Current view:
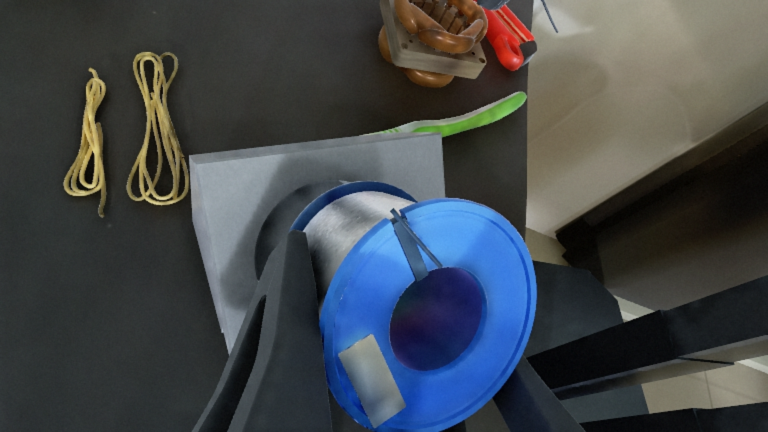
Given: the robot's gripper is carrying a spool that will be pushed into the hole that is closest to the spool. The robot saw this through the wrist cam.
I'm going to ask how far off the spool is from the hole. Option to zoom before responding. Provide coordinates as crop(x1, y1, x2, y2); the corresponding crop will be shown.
crop(180, 80, 510, 410)
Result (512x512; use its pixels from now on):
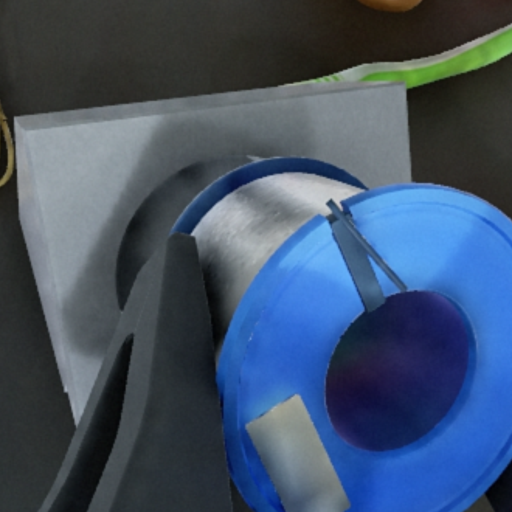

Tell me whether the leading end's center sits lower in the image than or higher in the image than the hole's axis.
higher

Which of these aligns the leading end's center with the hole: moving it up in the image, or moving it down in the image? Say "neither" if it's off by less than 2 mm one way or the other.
down

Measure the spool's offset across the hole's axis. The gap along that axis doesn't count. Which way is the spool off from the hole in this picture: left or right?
right

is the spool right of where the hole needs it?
yes
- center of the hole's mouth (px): [234, 270]
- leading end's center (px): [283, 285]
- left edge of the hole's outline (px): [115, 284]
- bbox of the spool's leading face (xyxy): [152, 156, 394, 407]
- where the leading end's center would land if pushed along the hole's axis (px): [240, 255]
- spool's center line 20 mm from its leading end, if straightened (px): [332, 319]
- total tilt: 1°
